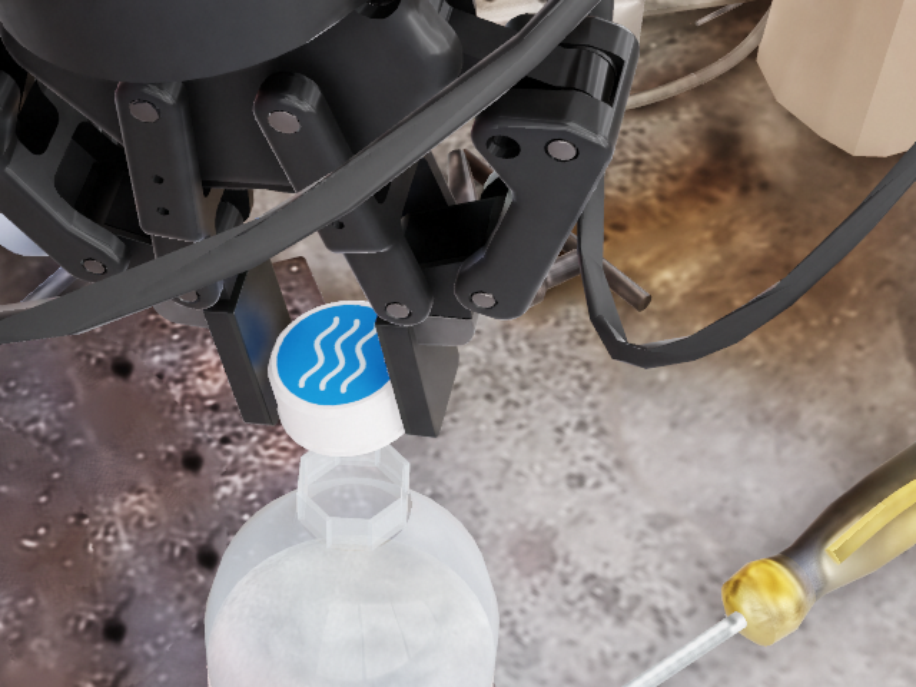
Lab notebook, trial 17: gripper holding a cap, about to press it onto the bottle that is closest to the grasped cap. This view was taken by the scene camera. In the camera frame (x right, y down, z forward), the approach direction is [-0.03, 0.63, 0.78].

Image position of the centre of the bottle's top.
[353, 478]

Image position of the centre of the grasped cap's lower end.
[352, 395]

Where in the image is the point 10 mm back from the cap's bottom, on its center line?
[343, 366]

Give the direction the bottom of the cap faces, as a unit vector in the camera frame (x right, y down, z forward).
[0.15, 0.62, 0.77]

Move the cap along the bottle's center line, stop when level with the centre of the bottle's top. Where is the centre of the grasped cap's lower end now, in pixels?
[352, 489]

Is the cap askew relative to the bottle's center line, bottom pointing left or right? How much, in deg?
Right, 10.6 degrees

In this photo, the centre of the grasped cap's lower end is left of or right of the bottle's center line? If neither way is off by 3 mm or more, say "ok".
ok

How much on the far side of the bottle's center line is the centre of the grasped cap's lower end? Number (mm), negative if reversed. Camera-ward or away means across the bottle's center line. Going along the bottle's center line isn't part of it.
-3.2

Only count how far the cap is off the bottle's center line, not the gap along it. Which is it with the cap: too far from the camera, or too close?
Too close to the camera, 3.2 mm.
